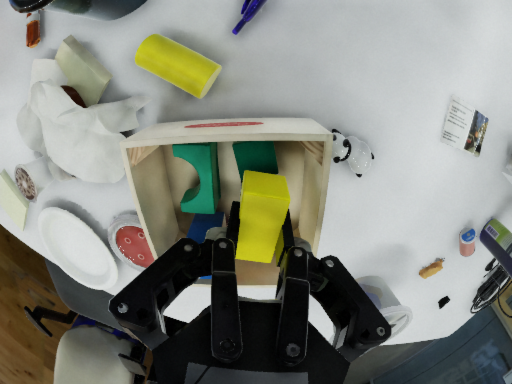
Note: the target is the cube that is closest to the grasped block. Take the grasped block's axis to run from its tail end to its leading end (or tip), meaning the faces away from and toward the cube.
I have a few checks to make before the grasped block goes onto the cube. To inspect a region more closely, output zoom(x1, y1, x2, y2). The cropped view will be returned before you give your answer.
zoom(200, 140, 310, 250)
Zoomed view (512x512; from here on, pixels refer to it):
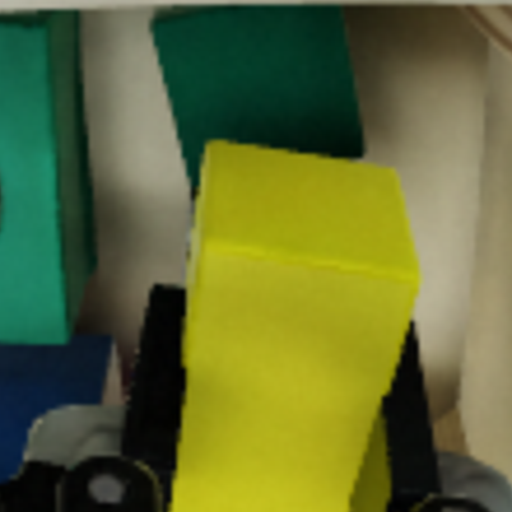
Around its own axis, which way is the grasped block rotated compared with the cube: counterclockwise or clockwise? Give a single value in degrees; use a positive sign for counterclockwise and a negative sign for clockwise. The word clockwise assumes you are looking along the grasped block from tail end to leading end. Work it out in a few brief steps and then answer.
Across its leading end, its midline runs from [182, 299] to [358, 324]
Matched to the cube, that would run from [182, 300] to [358, 323]
So it's rolled about 1° clockwise
Final answer: -1
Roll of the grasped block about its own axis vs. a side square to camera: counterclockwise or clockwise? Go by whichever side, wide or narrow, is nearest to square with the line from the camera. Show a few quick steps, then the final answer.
Across its leading end, its midline runs from [182, 299] to [358, 324]
Square to the camera, that would run from [182, 308] to [360, 314]
So it's rolled about 8° clockwise
Final answer: Clockwise
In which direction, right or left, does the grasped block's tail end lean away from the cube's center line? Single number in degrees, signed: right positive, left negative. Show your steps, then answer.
Leading end at [271, 311]
20 mm back along its center line: [268, 392]
If it were straight, that would be at [272, 383]
The difference has a component of 3.7 px left
At about 6.8 px/mm, that's 3.7 / 6.8 = 0.5 mm
Its tail end leans asin(0.5 / 20) = 1° that way, so its leading end points right
Final answer: -1
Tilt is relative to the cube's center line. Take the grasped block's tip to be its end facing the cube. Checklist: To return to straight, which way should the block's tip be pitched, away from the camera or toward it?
The tip should be pitched 5° away from the camera.
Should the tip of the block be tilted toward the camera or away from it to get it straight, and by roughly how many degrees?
Away from the camera, 5°
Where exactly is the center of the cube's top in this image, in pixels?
[269, 289]
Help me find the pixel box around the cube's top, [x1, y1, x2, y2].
[169, 195, 377, 374]
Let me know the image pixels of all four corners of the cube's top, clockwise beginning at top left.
[188, 195], [377, 220], [343, 374], [169, 353]
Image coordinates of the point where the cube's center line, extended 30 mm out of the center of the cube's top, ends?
[271, 395]
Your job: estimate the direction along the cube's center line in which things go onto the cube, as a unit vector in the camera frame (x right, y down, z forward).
[0.00, -0.47, 0.88]
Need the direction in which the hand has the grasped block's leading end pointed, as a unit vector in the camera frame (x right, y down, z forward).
[0.03, -0.54, 0.84]
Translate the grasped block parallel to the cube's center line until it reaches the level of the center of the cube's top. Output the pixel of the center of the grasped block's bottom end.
[271, 291]
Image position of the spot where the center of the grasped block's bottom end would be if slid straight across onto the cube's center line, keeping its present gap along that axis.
[270, 310]
